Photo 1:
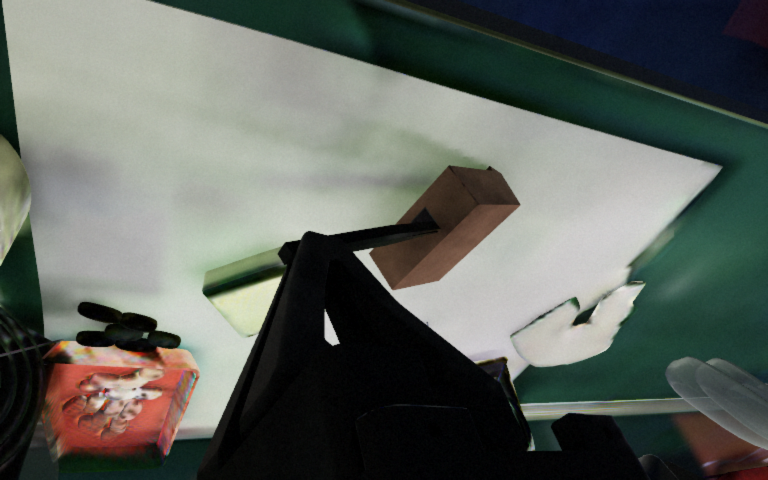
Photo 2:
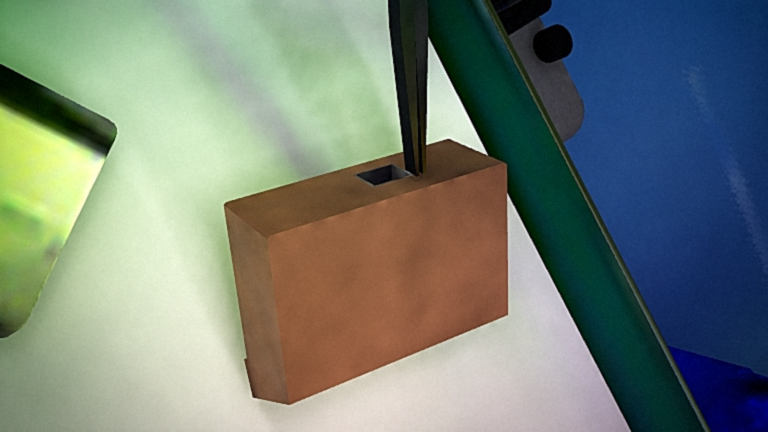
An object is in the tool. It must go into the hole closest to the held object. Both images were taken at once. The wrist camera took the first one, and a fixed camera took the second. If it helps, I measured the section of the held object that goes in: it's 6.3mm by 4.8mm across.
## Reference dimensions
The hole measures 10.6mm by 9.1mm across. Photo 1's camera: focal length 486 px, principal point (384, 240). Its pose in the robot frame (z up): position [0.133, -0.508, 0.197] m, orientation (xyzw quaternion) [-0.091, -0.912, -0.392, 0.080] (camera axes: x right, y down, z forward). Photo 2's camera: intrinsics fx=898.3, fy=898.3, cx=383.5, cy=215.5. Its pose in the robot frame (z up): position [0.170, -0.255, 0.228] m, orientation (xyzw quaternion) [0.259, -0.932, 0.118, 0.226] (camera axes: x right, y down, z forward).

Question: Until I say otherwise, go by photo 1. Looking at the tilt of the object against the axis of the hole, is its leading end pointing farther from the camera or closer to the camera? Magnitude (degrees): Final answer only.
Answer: 1 degree farther
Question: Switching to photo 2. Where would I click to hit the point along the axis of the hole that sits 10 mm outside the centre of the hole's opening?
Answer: (380, 137)
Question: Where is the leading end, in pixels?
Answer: (415, 171)
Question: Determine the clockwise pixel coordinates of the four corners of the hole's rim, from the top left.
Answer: (355, 174), (391, 164), (410, 174), (374, 185)
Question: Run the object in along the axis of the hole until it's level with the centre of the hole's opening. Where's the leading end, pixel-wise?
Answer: (415, 178)
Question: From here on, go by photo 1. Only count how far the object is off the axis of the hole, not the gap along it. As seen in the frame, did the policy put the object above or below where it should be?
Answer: Below
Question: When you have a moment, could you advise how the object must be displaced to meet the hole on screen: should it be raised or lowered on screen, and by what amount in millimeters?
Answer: Raised, 2.6 mm
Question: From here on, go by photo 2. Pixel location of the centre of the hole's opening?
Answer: (383, 174)
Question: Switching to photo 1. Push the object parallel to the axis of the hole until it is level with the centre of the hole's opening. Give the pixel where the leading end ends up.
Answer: (438, 226)
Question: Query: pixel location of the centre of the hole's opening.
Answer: (423, 222)
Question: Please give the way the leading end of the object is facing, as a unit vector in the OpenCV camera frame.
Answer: [0.62, -0.12, 0.78]
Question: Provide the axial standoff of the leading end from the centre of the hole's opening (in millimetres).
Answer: 1.7
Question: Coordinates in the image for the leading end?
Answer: (436, 226)
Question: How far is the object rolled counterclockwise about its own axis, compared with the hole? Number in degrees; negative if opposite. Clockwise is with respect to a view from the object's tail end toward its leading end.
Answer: 1
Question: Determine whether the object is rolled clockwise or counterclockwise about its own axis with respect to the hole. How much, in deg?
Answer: 1 degree counterclockwise
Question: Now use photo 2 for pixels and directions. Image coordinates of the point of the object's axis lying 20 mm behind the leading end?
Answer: (412, 94)
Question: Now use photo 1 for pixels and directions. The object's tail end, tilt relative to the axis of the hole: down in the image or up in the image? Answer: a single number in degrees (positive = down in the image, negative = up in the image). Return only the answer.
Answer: 4
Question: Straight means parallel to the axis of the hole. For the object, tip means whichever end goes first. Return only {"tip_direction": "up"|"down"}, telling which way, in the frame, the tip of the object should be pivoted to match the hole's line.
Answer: {"tip_direction": "down"}
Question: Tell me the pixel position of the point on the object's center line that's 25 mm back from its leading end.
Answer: (405, 232)
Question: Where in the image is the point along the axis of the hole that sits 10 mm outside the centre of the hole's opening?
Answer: (411, 222)
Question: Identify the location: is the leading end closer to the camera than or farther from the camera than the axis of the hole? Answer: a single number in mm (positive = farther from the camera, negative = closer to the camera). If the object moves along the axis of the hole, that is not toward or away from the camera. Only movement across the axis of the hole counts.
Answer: -8.4
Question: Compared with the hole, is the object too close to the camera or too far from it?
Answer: Too close
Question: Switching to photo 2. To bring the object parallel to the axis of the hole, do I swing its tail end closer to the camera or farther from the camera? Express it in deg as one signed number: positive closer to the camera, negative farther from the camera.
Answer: -4
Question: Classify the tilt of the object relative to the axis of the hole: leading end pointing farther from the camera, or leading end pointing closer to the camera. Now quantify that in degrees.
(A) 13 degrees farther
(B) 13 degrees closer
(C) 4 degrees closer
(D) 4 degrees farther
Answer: D
